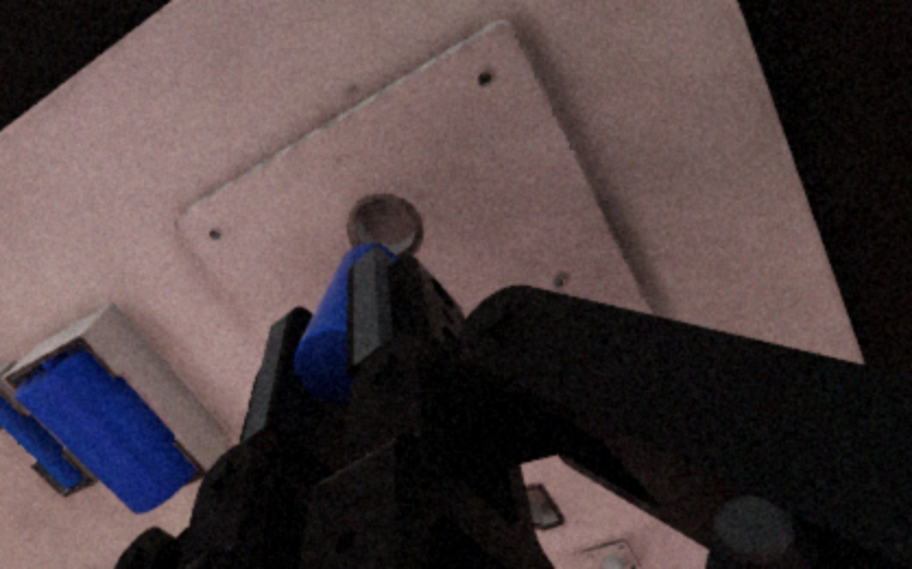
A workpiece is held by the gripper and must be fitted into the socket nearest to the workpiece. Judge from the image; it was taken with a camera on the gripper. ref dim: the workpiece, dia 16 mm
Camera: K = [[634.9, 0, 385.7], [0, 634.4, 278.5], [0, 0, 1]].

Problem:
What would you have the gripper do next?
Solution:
Swing the workpiece's rear end 8 degrees to the far side, pivoting on its leading end. Then guide it straight in.
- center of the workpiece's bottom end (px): (370, 272)
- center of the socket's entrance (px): (385, 230)
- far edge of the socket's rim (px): (377, 255)
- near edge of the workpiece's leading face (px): (379, 244)
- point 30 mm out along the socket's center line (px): (370, 279)
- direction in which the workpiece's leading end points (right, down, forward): [0.10, -0.35, 0.93]
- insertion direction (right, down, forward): [0.12, -0.47, 0.87]
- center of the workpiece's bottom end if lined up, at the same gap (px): (372, 273)
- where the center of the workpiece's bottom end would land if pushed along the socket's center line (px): (383, 230)
